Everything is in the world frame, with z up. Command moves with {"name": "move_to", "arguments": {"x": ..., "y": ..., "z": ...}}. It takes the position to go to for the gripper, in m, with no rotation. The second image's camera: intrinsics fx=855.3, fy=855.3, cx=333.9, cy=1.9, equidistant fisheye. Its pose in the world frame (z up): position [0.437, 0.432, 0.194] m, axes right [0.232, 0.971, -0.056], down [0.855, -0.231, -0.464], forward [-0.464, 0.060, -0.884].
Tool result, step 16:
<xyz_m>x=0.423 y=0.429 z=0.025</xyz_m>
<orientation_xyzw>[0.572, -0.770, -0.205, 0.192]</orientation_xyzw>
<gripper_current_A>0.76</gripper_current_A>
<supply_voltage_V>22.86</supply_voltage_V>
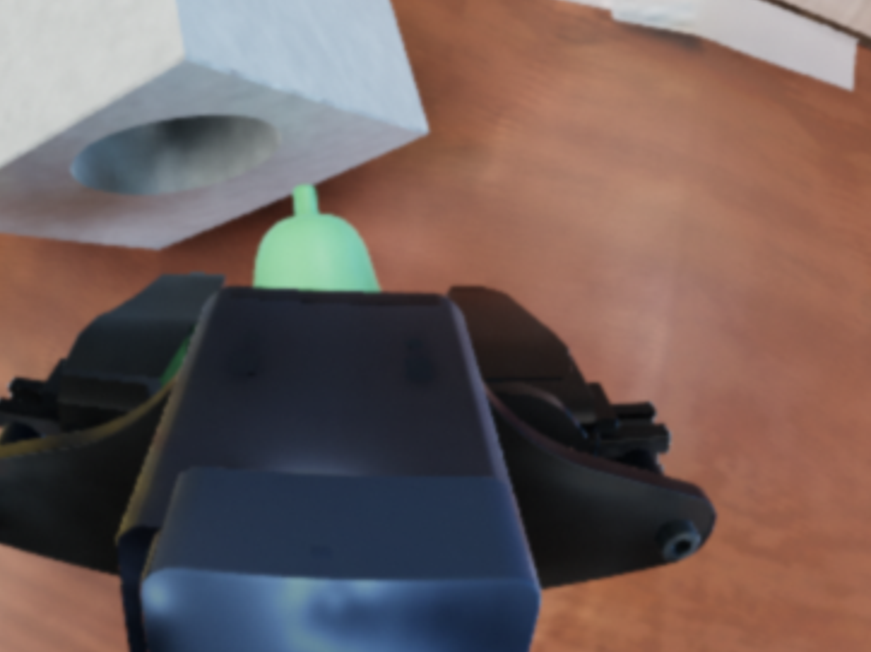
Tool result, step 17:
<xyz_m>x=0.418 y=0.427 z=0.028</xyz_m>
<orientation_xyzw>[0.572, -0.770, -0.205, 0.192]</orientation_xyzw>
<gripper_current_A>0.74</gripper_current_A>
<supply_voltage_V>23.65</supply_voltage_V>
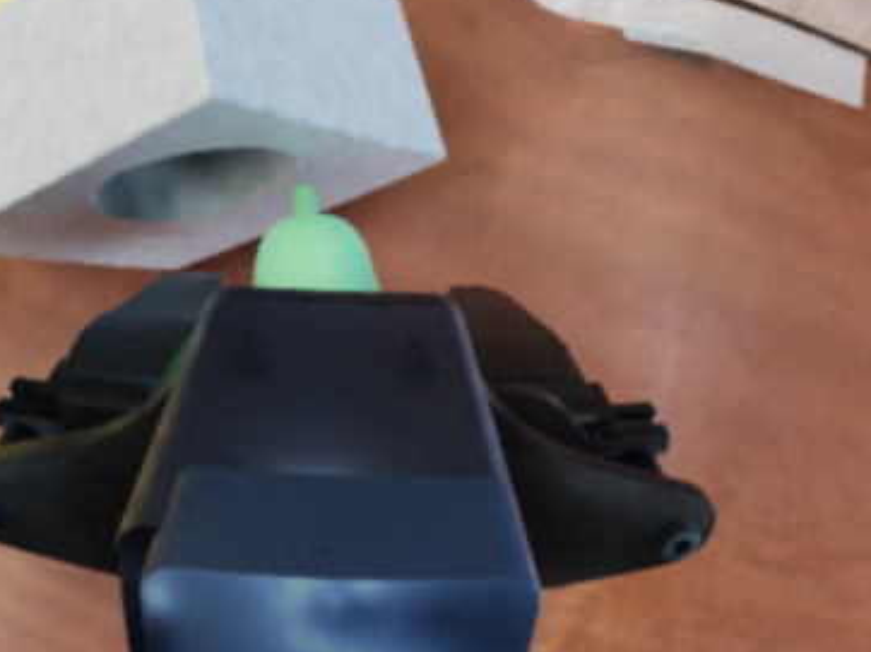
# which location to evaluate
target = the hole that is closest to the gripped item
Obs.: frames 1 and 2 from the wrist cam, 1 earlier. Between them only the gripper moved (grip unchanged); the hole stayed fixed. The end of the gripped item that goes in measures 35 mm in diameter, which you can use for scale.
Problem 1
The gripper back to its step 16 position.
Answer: {"name": "move_to", "arguments": {"x": 0.423, "y": 0.429, "z": 0.025}}
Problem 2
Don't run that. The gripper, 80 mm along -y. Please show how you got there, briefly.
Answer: Now at x=0.418 y=0.427 z=0.028
Move by x=0.000 y=-0.080 z=0.000
x: 0.418 + 0.000 = 0.418
y: 0.427 - 0.080 = 0.347
z: 0.028 + 0.000 = 0.028
=> {"name": "move_to", "arguments": {"x": 0.418, "y": 0.347, "z": 0.028}}
